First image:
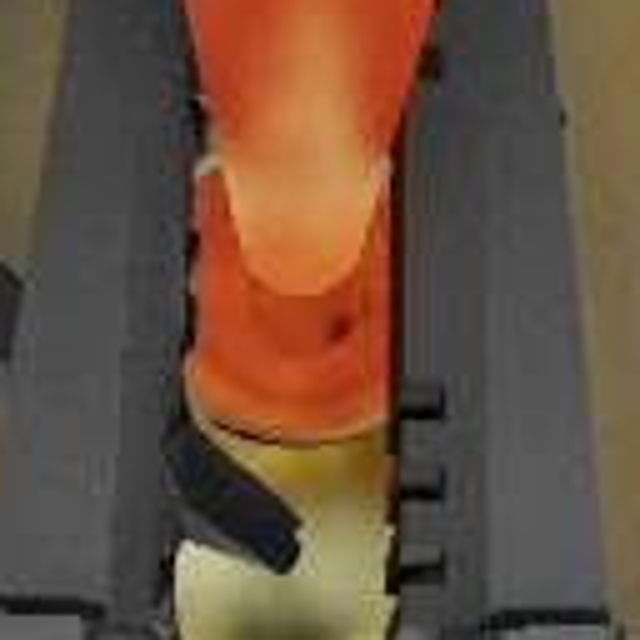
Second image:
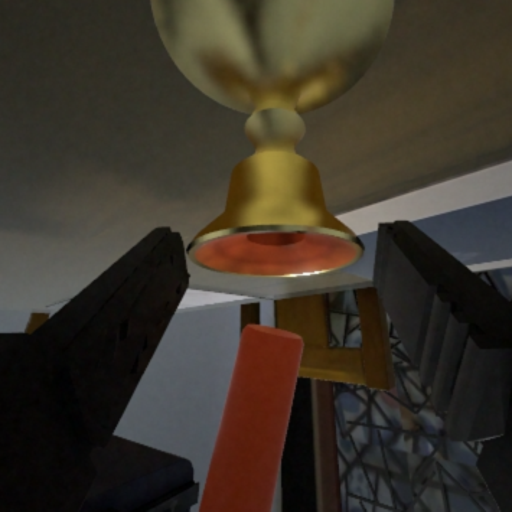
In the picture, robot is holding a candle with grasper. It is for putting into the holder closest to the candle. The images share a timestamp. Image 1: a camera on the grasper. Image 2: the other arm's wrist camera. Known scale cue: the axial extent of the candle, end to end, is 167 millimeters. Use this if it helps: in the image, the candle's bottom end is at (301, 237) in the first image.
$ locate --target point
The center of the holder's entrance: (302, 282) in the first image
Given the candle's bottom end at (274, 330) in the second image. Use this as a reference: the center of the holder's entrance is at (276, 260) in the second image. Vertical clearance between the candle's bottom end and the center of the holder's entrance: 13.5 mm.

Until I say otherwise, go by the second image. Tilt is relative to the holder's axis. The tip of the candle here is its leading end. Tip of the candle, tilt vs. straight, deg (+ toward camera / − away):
8°
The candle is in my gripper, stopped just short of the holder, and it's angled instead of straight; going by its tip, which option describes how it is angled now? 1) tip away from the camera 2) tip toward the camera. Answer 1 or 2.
2
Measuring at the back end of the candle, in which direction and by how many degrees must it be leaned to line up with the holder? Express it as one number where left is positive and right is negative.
-14°
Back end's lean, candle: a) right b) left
b
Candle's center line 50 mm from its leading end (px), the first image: (303, 161)
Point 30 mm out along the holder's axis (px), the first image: (307, 163)
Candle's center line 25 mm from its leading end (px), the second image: (240, 487)
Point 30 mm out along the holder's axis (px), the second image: (278, 437)
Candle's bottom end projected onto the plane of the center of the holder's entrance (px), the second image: (273, 260)
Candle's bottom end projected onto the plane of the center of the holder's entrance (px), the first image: (299, 286)
